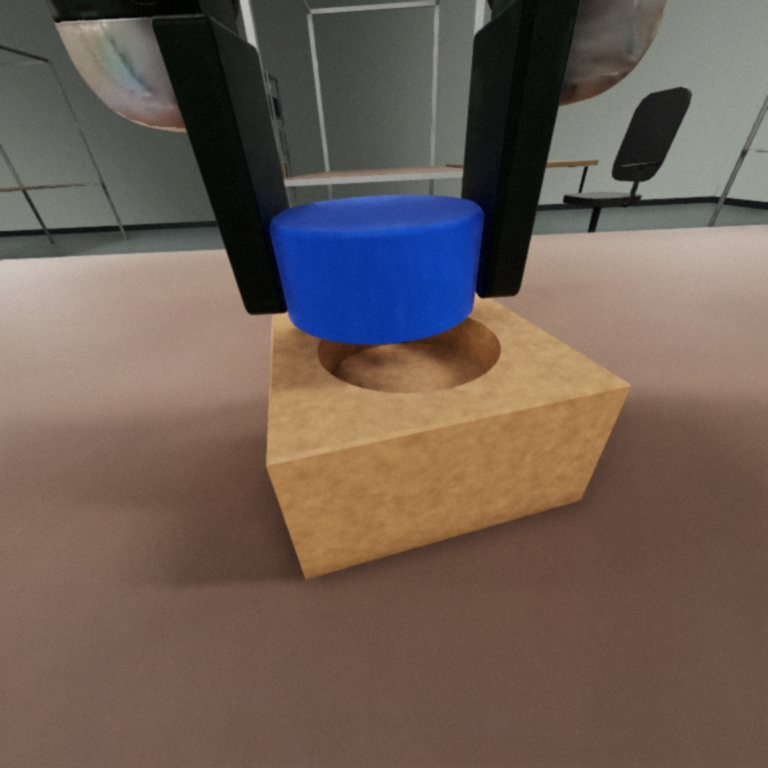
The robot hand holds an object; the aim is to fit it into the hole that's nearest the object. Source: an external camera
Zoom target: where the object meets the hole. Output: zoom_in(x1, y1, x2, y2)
zoom_in(180, 110, 590, 520)
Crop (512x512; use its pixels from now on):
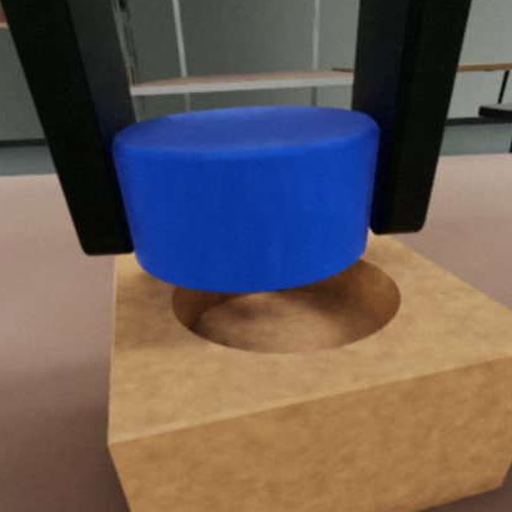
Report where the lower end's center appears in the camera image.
[250, 236]
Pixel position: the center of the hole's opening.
[283, 288]
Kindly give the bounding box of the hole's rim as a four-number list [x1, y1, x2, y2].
[171, 247, 400, 352]
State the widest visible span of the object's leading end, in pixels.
232 px
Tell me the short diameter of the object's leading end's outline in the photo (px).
91 px
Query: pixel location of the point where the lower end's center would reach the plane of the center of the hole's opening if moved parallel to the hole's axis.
[252, 283]
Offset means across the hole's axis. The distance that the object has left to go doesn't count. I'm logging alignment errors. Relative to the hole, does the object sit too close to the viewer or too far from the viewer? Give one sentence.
It sits too far from the viewer.
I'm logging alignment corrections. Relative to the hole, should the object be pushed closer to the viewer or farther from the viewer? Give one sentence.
It should be pushed closer to the viewer.
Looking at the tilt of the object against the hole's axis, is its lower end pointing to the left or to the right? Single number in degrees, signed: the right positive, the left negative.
0
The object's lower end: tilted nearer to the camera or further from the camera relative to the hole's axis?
further
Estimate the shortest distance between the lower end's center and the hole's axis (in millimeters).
6 mm
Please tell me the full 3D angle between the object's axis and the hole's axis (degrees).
2°
